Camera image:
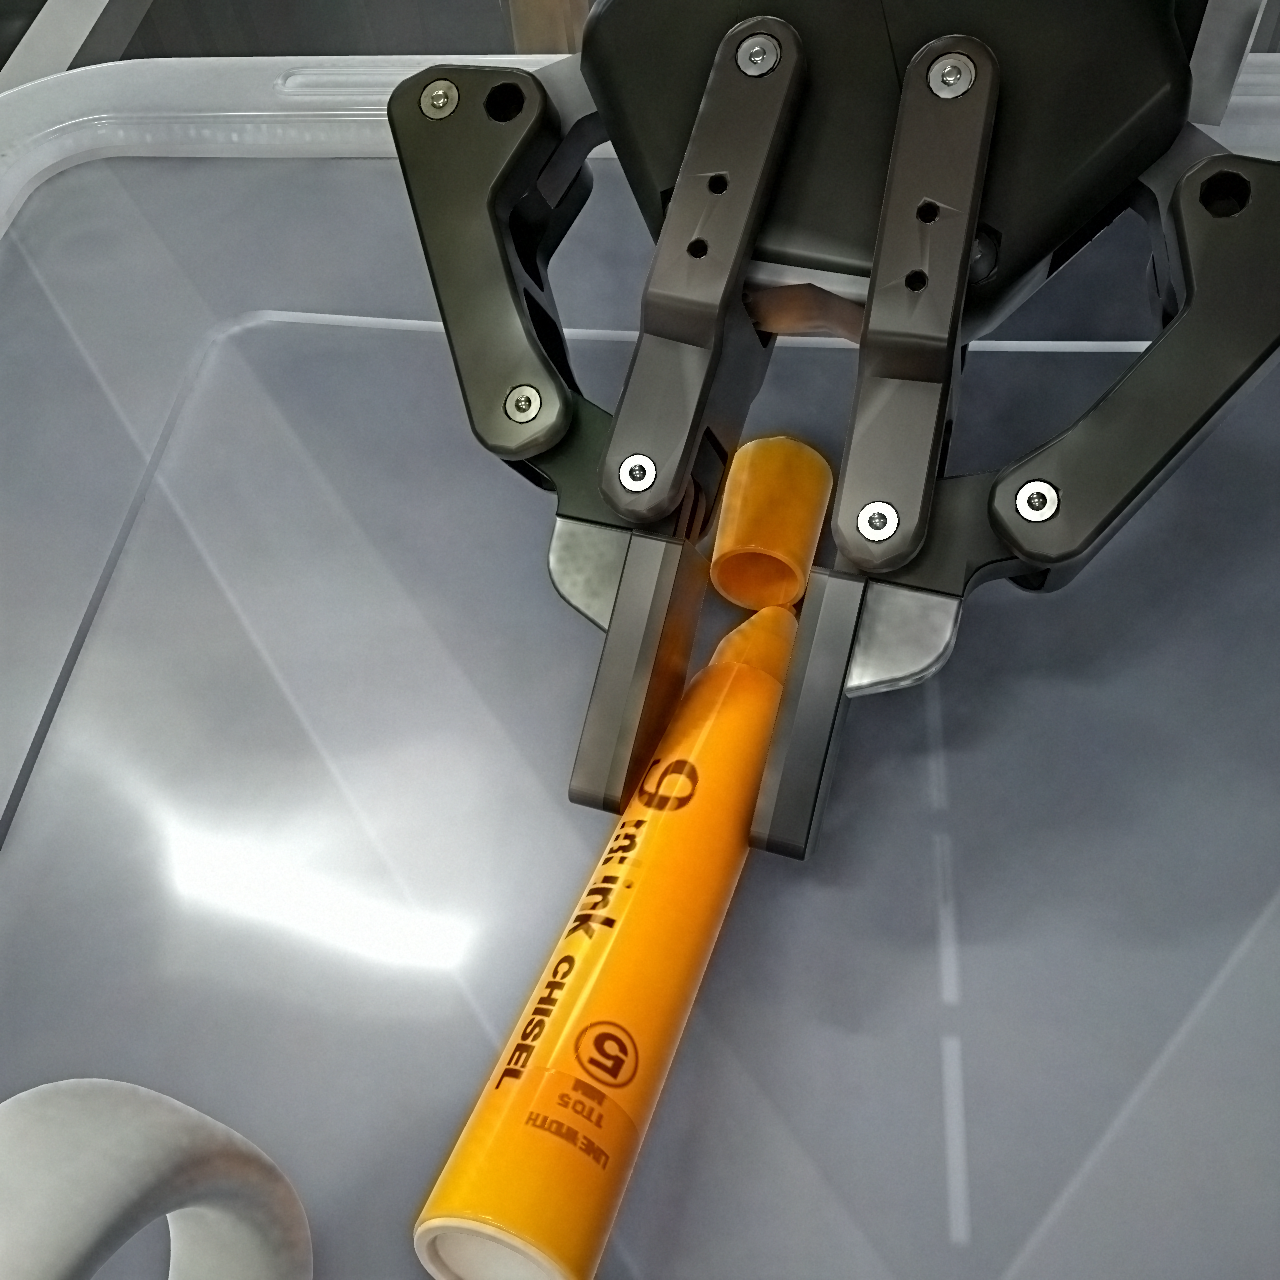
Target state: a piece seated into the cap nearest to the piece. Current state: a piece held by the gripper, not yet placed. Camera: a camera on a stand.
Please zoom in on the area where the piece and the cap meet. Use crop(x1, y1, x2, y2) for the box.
crop(600, 470, 890, 760)
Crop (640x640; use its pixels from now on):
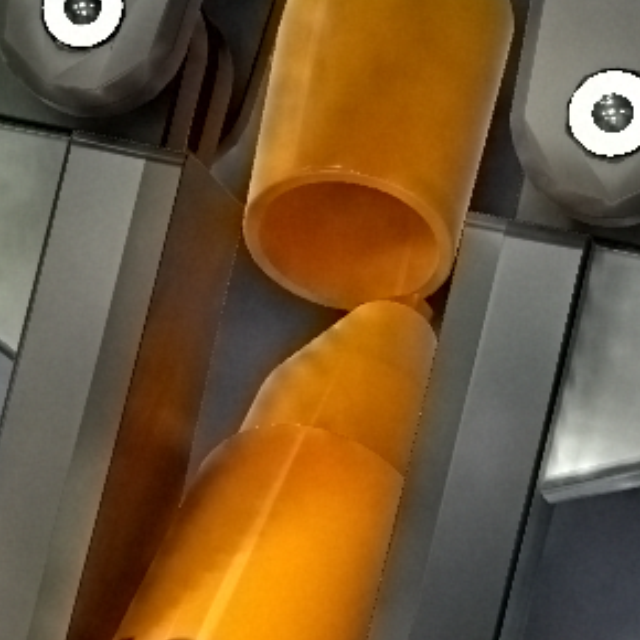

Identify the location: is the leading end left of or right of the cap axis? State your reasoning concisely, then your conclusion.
Leading end at [402, 300], cap at [347, 243]
Gap along the axis ≈ 4.2 mm
Pushed straight in, it lands at [410, 258]
Its miss has a component of 64.7 px right
Scale that way ≈ 13.44 px/mm
Offset = 64.7 / 13.44 = 4.8 mm
Final answer: Right

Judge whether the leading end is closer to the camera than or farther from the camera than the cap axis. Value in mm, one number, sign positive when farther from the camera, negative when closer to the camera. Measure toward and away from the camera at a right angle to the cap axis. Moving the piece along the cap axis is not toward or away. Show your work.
Leading end at [402, 300], cap at [347, 243]
Gap along the axis ≈ 4.2 mm
Pushed straight in, it lands at [410, 258]
Its miss has a component of 1.8 px farther from the camera
Scale that way ≈ 8.67 px/mm
Offset = 1.8 / 8.67 = 0.2 mm
Final answer: +0.2

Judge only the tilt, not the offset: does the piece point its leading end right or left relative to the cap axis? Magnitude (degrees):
8 degrees right

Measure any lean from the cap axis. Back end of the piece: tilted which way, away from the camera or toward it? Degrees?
Toward the camera, 12°

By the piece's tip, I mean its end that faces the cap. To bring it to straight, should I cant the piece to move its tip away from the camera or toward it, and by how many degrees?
Tip toward the camera, 12°

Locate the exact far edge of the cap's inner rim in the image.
[336, 300]

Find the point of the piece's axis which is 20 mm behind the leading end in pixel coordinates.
[329, 468]

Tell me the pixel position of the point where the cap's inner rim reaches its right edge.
[438, 262]

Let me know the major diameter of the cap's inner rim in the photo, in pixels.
183

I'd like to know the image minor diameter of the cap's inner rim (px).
117

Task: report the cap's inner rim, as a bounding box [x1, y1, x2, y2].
[257, 181, 438, 303]

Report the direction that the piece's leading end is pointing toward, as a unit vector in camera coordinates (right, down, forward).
[0.33, -0.59, 0.73]

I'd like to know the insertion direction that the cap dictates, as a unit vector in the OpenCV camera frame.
[0.22, -0.77, 0.60]
